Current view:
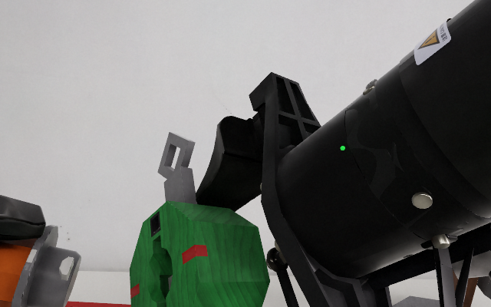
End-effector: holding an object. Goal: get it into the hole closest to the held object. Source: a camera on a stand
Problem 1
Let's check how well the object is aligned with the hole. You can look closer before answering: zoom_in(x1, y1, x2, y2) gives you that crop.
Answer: zoom_in(0, 7, 300, 307)
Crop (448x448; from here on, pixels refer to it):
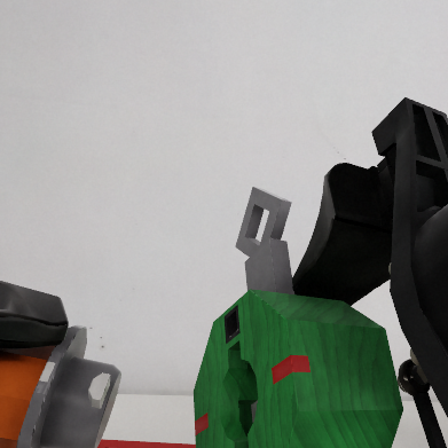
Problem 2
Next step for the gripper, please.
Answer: Swing the object's back end 12° down in the image and 22° toward the camera, pivoting on its leading end. Shift the object 2.3 mm up in the image. Then slide it straight in.
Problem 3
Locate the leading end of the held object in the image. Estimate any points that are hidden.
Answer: (108, 410)
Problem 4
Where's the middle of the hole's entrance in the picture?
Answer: (238, 399)
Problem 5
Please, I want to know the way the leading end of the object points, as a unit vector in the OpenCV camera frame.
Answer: [0.93, 0.28, 0.23]
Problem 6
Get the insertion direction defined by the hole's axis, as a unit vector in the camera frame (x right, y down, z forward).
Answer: [0.77, 0.18, 0.61]
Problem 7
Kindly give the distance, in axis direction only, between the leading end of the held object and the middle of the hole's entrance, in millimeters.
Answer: 39.8 mm
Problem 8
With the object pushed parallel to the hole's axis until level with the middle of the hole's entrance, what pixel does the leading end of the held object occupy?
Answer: (238, 407)
